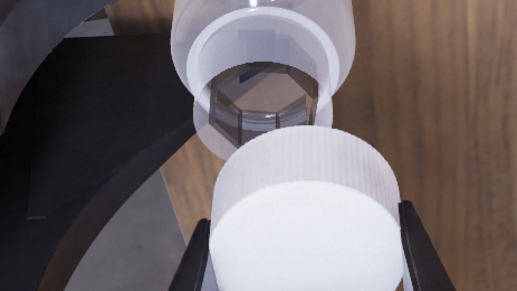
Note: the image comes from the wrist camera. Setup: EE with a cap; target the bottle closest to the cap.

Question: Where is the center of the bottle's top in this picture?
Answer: (263, 110)
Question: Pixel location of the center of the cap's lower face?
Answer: (305, 202)
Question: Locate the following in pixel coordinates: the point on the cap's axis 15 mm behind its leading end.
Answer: (306, 251)
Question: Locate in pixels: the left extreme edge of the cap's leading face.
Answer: (213, 203)
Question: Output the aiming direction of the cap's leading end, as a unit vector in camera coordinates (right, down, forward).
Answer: [0.04, -0.61, 0.79]
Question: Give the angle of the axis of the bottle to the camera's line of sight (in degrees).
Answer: 40 deg
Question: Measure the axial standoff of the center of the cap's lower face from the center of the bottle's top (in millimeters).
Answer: 35 mm
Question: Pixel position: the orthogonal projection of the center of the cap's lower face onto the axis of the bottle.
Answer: (264, 221)
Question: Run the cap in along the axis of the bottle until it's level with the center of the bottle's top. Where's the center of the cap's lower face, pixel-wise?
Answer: (299, 91)
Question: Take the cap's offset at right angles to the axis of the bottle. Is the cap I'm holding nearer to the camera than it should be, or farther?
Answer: It's nearer than it should be.
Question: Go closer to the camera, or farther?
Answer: Farther.
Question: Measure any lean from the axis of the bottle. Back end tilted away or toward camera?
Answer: toward
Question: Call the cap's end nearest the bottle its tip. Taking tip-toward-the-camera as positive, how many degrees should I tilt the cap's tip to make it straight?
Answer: 7 degrees
